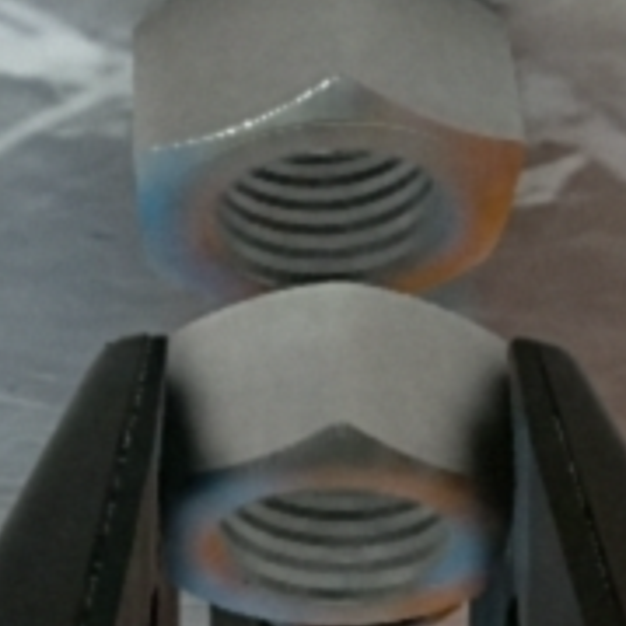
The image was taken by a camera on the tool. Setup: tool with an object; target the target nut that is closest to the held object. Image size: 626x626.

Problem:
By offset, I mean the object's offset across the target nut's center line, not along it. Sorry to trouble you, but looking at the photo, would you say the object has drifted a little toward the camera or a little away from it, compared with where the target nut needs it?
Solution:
away
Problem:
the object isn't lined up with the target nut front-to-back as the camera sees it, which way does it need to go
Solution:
forward, toward the camera
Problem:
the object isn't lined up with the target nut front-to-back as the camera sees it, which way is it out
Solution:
back, away from the camera
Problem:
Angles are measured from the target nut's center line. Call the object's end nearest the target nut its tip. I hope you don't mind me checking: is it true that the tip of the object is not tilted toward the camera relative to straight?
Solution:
Yes
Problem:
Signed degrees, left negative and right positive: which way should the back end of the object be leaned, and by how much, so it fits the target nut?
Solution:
+4°
